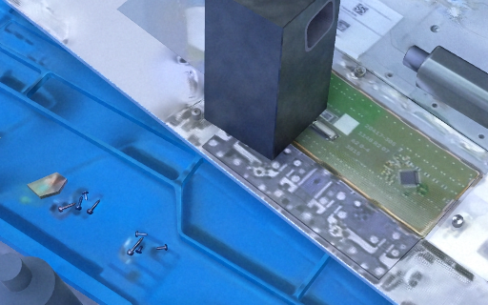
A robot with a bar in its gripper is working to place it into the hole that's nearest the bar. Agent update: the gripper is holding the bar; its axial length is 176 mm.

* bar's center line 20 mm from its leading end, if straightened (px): [448, 76]
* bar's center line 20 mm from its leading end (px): [448, 77]
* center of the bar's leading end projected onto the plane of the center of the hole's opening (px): [333, 13]
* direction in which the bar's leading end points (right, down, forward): [-0.77, -0.52, 0.37]
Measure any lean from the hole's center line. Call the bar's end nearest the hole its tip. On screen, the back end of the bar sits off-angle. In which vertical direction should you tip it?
Up
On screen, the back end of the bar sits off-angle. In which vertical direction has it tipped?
Down
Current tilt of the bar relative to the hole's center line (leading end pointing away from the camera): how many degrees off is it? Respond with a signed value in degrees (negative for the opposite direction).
-1
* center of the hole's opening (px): [320, 24]
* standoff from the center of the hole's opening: 39.7 mm
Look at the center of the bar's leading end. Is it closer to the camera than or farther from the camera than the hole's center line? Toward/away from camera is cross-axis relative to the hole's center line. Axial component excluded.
farther
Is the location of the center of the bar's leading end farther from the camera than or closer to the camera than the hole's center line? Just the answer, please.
farther
